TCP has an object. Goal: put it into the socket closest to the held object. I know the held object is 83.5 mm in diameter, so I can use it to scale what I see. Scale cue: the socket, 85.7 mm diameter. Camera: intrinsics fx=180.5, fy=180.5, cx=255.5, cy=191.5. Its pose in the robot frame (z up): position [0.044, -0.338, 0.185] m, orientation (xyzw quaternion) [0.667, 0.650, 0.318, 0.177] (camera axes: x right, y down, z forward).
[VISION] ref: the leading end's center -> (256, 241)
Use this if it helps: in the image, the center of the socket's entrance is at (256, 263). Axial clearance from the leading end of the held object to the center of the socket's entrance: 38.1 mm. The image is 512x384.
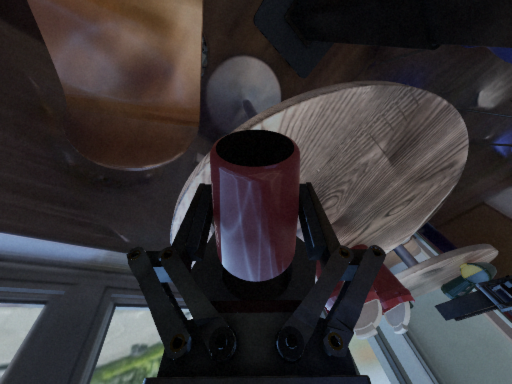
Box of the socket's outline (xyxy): [220, 233, 292, 303]
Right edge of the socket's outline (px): (292, 267)
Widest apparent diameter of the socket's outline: 73 px
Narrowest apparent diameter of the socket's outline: 69 px
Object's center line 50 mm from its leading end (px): (255, 209)
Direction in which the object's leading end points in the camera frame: [0.01, 0.75, 0.66]
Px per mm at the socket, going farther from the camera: 0.8
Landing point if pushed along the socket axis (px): (254, 259)
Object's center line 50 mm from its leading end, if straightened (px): (258, 209)
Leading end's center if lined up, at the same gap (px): (258, 245)
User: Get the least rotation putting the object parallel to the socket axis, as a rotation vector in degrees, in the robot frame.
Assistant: [0, 0, -3]
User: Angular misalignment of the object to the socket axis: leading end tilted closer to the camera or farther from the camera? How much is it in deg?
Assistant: Farther, 1°
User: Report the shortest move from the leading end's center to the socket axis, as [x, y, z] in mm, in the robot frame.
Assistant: [0.0, 1.4, 5.1]
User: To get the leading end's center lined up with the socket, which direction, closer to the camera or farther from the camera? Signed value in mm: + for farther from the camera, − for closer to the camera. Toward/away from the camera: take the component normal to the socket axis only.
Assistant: -4.5
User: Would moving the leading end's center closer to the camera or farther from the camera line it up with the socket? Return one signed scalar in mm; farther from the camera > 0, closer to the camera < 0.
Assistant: -4.5
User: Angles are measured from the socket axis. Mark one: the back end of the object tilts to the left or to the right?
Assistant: left
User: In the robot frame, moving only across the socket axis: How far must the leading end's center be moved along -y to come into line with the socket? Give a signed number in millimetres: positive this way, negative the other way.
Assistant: -1.4
